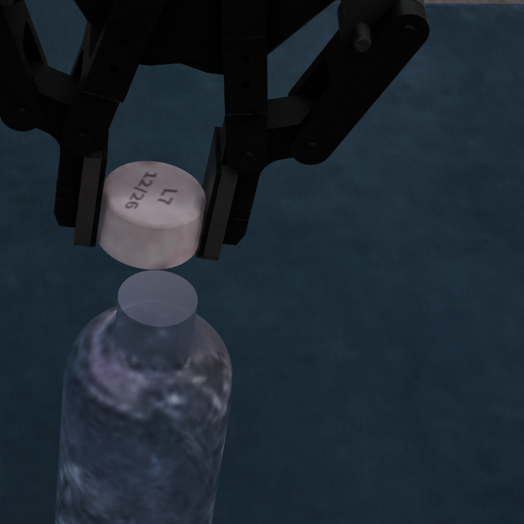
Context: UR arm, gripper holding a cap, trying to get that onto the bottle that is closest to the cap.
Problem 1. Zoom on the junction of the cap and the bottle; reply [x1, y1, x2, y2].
[0, 170, 270, 440]
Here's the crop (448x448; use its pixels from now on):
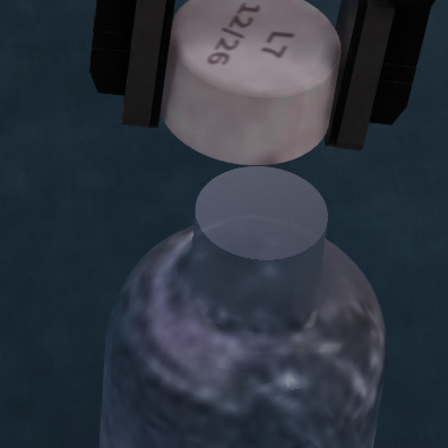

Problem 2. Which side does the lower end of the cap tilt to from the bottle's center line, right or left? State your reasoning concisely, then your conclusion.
Lower end at (244, 108)
10 mm back along its center line: (250, 67)
If it were straight, that would be at (247, 69)
The difference has a component of 2.9 px right
At about 5.45 px/mm, that's 2.9 / 5.45 = 0.5 mm
Its tail end leans asin(0.5 / 10) = 3° that way, so its lower end points left
So: Left

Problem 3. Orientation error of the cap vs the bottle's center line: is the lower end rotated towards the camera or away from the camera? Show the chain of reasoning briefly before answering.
If it were straight, the cap would be seen about 48° from end-on
It's seen about 50° from end-on
Its tail end leans 50 - 48 = 2° away from the camera, so its lower end points towards the camera
So: Towards

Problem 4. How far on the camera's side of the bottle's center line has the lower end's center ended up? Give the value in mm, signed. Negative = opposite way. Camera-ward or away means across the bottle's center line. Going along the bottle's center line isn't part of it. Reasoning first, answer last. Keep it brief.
Lower end at (244, 108), bottle at (261, 211)
Gap along the axis ≈ 31.4 mm
Pushed straight on, it lands at (233, 227)
Its miss has a component of 18.3 px towards the camera
Scale that way ≈ 3.61 px/mm
Offset = 18.3 / 3.61 = 5.1 mm
So: 5.1

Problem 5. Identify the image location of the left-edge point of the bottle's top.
(194, 205)

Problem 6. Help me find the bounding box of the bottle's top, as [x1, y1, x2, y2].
[196, 166, 326, 259]
